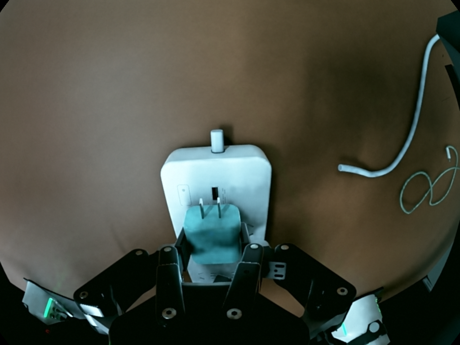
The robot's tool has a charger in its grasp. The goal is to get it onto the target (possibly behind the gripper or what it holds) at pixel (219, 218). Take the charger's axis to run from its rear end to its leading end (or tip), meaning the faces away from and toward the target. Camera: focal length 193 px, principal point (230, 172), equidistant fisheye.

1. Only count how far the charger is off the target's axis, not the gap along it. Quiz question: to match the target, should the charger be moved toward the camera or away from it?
Toward it
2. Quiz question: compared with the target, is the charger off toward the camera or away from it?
Away from it
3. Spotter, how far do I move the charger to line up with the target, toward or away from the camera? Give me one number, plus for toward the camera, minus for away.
+3.3 mm
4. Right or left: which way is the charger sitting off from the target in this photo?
left
